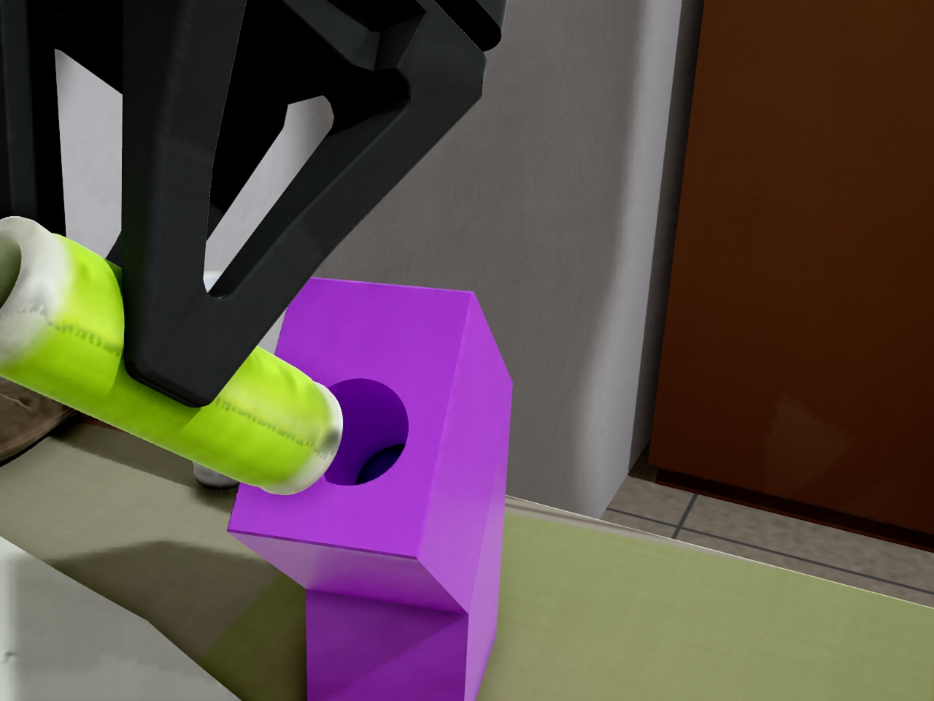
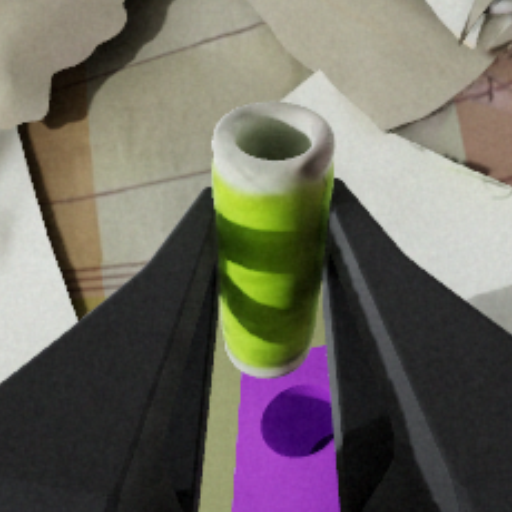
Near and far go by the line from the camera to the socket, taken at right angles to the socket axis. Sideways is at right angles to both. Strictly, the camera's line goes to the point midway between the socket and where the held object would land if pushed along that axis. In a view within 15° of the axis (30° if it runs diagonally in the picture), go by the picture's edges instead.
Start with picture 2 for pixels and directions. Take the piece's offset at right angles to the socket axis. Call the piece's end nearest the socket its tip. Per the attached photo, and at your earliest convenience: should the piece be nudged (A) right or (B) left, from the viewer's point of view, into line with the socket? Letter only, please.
B
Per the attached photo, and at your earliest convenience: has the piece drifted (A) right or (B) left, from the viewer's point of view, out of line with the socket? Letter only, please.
A
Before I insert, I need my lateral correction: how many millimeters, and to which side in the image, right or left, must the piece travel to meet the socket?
6.3 mm, left
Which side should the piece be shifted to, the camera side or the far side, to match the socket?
The camera side, 8.7 mm.
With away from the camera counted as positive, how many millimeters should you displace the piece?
-8.7 mm
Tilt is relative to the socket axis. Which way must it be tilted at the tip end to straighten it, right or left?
right
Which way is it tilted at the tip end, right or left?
left
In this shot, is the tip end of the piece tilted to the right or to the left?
It's tilted to the left.
